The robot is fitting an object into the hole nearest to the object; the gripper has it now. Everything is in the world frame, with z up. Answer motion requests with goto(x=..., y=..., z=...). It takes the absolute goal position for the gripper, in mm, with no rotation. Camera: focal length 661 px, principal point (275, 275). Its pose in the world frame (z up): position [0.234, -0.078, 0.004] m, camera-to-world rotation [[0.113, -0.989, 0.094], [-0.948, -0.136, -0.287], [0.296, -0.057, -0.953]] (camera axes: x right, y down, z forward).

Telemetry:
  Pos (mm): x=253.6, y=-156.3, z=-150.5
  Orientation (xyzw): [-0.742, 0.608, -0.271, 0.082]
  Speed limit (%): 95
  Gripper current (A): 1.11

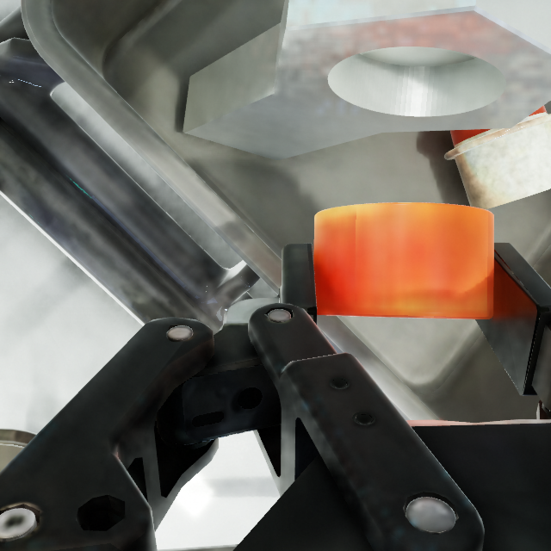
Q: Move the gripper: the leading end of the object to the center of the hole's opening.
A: goto(x=287.4, y=-157.1, z=-152.2)
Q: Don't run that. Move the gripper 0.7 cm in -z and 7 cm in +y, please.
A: goto(x=253.6, y=-86.3, z=-157.5)
